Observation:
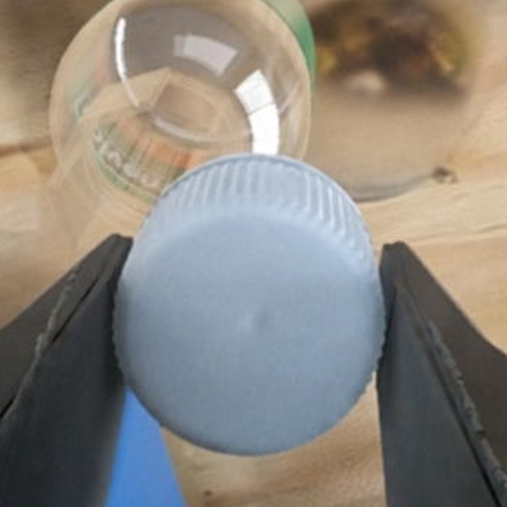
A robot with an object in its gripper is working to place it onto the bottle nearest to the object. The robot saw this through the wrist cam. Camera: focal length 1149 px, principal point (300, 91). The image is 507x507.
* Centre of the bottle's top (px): (142, 194)
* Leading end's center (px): (254, 268)
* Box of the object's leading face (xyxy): [134, 151, 374, 382]
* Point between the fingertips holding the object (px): (255, 227)
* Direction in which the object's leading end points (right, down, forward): [-0.01, -0.16, 0.99]
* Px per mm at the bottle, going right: 7.4
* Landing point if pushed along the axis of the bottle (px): (257, 249)
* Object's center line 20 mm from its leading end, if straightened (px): (245, 337)

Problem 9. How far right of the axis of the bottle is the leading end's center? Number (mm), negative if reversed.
17.2

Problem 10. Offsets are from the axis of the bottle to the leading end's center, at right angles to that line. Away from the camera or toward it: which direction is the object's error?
Away from the camera.

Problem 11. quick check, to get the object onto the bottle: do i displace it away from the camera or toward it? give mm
toward the camera, 3.4 mm

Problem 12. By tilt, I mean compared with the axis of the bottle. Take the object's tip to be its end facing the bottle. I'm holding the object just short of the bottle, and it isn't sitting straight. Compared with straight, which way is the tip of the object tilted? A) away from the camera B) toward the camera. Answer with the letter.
A

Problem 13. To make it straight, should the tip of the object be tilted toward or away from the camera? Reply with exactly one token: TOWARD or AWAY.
TOWARD
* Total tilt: 5°
